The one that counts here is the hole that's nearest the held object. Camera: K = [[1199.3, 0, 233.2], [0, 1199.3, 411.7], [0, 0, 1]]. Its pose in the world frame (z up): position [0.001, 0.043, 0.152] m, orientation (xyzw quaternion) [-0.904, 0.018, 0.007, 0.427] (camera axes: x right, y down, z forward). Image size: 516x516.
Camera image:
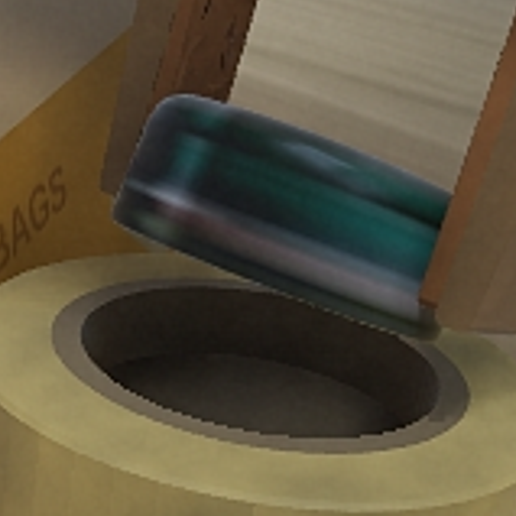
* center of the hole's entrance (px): (262, 353)
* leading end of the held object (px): (272, 281)
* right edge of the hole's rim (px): (440, 384)
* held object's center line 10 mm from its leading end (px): (303, 202)
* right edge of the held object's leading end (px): (434, 344)
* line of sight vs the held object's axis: 88 degrees
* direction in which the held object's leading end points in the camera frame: [-0.36, 0.92, 0.15]
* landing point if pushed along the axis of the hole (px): (260, 350)
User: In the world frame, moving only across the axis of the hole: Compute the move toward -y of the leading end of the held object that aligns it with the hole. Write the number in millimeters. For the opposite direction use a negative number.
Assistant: 0.8
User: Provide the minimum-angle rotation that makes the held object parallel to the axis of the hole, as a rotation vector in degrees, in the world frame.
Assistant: [15, -13, 0]
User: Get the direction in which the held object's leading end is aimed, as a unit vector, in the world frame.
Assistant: [-0.39, -0.46, -0.80]
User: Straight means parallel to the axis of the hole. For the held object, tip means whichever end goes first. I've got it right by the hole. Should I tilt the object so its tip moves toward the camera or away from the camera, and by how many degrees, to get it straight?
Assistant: Tip away from the camera, 17°
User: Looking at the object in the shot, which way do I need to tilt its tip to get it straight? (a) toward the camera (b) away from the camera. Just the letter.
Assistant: b
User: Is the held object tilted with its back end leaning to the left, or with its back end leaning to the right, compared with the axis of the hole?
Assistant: right
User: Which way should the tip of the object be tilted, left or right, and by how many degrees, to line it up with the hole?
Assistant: Right, 11 degrees
